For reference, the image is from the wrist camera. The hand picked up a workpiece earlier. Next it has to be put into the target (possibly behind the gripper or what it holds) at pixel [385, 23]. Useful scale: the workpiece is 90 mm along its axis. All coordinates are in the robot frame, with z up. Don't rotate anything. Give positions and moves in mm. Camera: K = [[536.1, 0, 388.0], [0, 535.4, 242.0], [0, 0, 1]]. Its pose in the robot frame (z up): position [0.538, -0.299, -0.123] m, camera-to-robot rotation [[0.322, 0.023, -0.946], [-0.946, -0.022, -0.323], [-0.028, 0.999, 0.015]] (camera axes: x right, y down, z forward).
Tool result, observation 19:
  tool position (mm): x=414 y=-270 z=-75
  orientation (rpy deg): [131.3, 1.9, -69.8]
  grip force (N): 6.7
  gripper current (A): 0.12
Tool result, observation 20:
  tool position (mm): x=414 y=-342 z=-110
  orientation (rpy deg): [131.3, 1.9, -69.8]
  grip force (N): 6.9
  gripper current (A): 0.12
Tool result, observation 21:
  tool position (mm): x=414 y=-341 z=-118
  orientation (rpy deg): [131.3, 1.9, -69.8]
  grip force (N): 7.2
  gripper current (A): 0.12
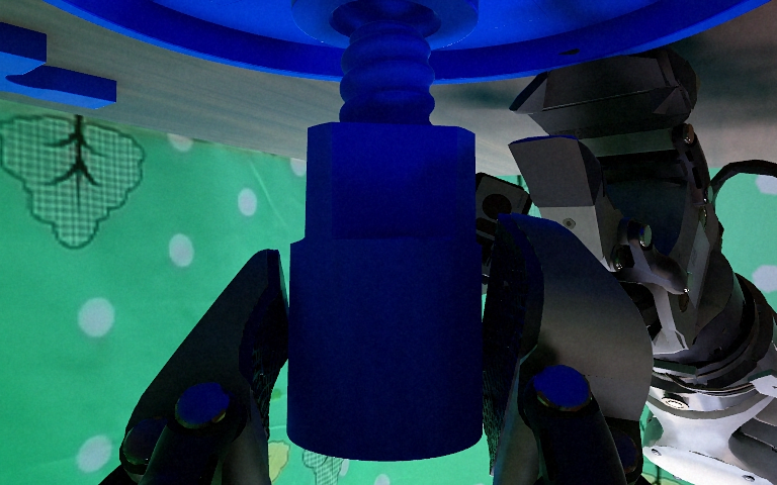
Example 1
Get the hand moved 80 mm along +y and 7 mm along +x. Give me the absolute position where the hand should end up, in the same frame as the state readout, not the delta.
x=421 y=-261 z=-118
